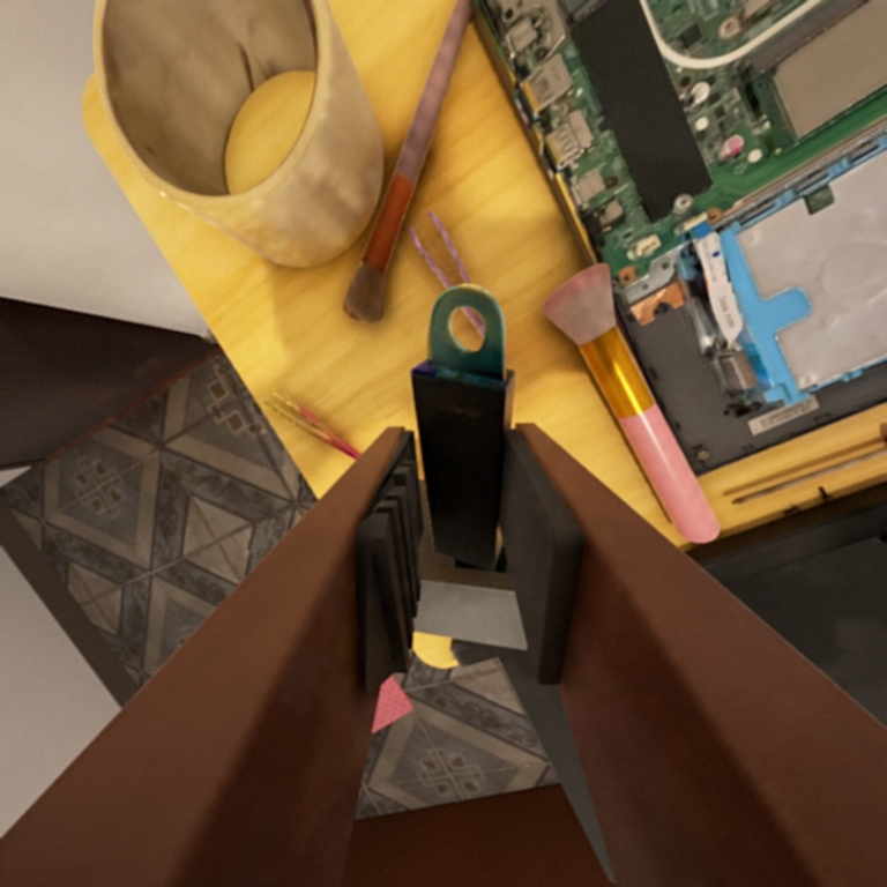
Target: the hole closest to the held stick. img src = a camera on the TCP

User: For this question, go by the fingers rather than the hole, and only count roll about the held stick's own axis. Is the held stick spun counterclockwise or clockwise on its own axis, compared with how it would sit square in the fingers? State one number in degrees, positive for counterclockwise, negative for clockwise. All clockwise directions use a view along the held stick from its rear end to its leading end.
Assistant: -21
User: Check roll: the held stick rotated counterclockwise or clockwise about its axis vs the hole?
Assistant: clockwise
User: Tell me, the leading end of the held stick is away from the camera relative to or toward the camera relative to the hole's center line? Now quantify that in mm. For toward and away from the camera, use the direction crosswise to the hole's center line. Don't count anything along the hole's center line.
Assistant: toward, 6.4 mm
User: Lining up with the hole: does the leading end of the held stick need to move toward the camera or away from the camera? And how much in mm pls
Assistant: away, 6.4 mm
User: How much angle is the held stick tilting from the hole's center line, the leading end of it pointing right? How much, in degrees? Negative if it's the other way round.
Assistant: 0
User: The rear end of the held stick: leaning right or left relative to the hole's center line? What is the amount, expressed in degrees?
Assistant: 0 degrees
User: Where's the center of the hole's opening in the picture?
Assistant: (479, 556)
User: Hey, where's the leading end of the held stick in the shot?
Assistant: (467, 549)
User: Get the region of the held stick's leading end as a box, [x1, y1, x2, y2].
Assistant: [432, 528, 501, 573]
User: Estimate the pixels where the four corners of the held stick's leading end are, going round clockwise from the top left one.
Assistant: (444, 528), (501, 545), (493, 573), (432, 552)
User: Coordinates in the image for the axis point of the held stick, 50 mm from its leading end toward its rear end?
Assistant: (467, 389)
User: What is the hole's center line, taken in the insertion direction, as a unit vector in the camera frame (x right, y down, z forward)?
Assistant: [0.06, 0.84, 0.55]
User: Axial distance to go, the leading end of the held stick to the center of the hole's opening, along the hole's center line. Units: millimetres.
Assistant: 12.2 mm
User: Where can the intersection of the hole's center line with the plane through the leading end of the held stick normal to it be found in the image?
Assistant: (480, 532)
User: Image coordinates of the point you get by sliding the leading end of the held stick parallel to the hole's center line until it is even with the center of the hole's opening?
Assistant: (467, 573)
